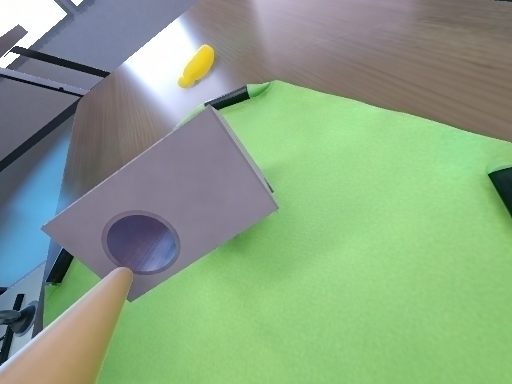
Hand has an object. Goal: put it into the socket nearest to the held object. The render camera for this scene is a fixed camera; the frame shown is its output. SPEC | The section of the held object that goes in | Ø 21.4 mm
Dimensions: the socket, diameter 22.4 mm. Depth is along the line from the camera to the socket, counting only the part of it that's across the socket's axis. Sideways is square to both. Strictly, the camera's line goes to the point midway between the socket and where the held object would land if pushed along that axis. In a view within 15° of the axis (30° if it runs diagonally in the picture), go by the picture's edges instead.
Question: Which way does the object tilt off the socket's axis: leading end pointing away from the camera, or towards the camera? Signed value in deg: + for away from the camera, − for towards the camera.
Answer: -11
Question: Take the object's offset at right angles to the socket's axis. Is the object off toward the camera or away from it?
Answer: away
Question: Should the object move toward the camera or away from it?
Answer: toward
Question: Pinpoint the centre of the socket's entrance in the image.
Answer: [141, 244]
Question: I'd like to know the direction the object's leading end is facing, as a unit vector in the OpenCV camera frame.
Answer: [0.01, -0.47, 0.88]
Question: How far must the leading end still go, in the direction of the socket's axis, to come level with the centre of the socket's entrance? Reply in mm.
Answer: 10 mm
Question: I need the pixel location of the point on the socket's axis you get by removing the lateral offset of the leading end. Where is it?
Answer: [126, 263]
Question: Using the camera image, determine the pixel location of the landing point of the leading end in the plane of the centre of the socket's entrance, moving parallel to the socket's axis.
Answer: [141, 249]
